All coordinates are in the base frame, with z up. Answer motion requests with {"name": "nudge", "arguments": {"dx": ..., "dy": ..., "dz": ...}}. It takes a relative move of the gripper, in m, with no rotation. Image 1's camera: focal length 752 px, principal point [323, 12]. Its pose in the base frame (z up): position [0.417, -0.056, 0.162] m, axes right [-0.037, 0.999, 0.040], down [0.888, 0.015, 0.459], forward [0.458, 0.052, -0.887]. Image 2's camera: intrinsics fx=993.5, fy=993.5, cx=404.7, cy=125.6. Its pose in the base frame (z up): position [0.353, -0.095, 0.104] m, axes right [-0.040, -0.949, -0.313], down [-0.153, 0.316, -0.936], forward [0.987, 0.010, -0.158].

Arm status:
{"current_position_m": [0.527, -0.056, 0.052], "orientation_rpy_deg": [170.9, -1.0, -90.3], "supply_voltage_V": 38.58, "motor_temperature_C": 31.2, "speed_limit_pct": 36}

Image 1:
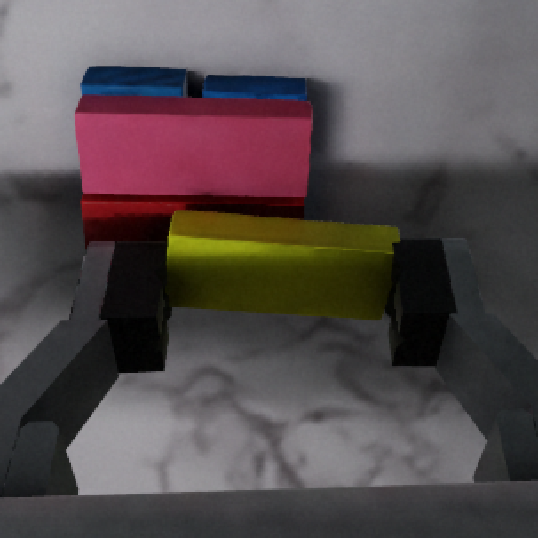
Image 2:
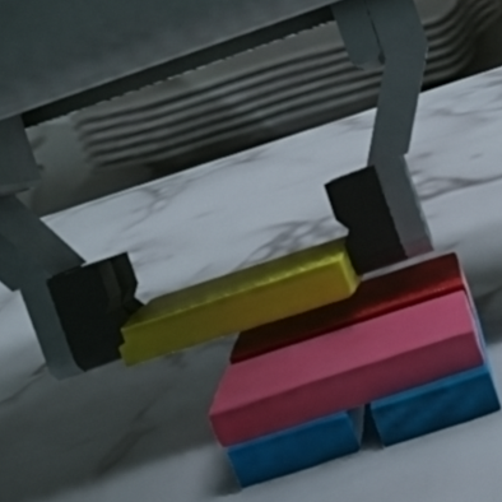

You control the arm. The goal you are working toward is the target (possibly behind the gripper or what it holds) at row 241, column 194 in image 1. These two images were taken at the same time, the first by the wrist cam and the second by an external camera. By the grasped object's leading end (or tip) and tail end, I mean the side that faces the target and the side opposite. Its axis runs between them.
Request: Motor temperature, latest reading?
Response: 31.2 C
